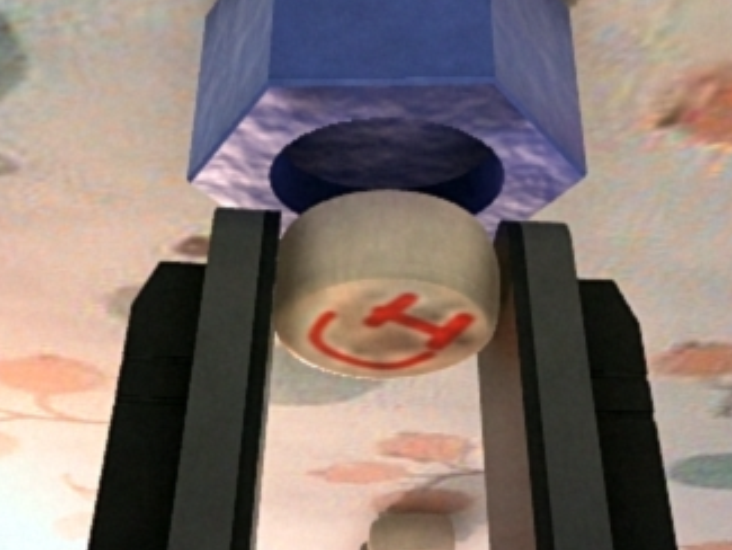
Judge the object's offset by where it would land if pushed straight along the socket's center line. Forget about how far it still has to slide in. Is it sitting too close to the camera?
No

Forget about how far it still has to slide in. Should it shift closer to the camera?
Yes

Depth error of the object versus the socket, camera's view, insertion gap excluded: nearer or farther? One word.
farther

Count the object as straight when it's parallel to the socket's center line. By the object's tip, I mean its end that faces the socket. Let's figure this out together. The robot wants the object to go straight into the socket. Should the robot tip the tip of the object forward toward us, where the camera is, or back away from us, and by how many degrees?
Forward toward us, 6 degrees.
